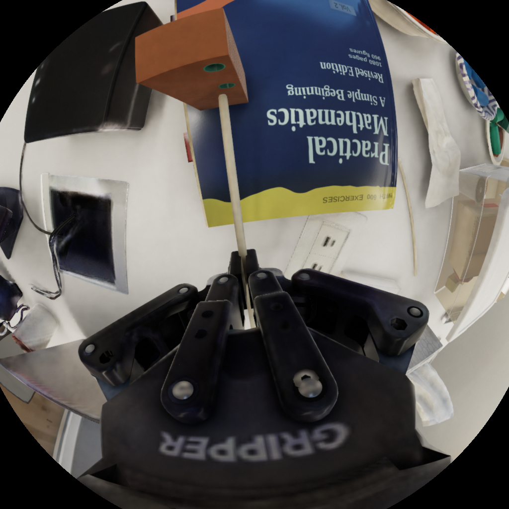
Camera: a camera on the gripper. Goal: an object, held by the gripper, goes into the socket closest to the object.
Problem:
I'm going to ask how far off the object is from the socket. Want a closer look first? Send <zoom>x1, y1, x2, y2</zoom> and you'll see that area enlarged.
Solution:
<zoom>170, 70, 270, 170</zoom>
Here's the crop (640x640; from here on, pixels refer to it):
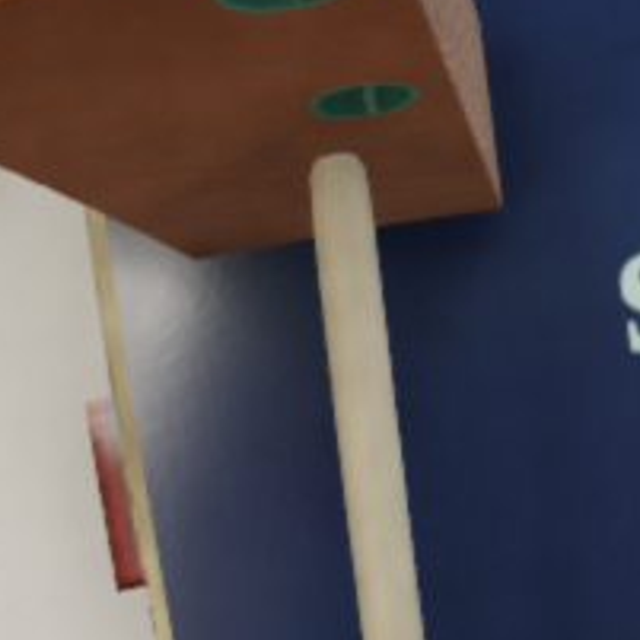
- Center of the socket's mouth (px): (363, 100)
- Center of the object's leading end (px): (336, 159)
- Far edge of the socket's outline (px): (364, 114)
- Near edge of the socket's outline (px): (362, 85)
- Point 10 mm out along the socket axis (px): (377, 212)
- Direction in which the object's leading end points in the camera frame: [-0.10, -0.87, -0.49]
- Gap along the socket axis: 0.42 cm
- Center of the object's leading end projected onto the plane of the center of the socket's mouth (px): (330, 114)
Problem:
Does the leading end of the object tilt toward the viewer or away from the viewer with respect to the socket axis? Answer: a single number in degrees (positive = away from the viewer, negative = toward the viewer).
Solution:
1
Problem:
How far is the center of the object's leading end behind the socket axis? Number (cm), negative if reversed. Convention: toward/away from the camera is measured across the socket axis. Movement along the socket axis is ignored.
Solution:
0.24
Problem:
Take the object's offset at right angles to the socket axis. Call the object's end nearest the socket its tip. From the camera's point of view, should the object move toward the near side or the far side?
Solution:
Toward the near side.
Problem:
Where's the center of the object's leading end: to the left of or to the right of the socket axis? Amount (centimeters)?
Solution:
Left, 0.27 cm
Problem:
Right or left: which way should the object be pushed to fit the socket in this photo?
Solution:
It should be pushed to the right.
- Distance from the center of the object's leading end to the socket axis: 0.36 cm
